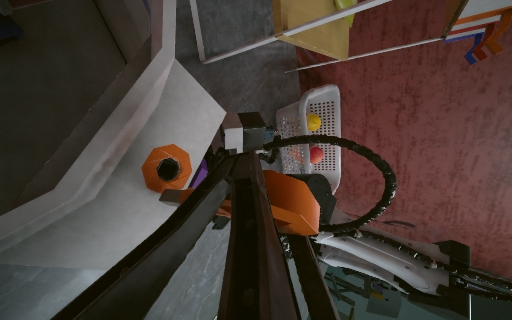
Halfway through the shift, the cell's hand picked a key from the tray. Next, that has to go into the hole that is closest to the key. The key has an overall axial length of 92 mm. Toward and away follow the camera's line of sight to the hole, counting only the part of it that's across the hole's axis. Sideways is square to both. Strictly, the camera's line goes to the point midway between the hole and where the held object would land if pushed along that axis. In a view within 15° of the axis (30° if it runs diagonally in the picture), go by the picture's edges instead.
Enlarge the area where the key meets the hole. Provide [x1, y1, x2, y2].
[90, 140, 220, 270]
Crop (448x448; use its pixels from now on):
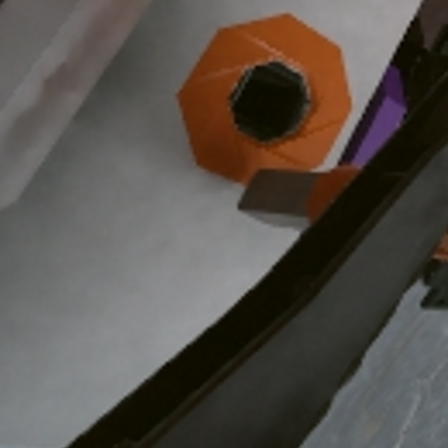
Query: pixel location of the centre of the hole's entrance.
[274, 102]
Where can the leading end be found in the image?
[256, 196]
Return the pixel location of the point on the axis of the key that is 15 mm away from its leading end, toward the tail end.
[309, 201]
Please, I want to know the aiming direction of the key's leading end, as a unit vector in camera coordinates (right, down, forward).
[-0.85, 0.05, 0.52]
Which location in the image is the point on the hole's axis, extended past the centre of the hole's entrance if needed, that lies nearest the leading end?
[288, 105]
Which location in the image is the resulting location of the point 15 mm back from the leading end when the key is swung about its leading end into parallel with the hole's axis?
[299, 216]
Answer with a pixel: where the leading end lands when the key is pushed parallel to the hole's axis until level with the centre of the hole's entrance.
[242, 190]
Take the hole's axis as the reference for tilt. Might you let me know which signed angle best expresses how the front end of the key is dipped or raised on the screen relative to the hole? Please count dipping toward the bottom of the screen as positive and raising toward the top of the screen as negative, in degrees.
+10°
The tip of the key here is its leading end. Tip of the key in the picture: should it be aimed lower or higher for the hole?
higher
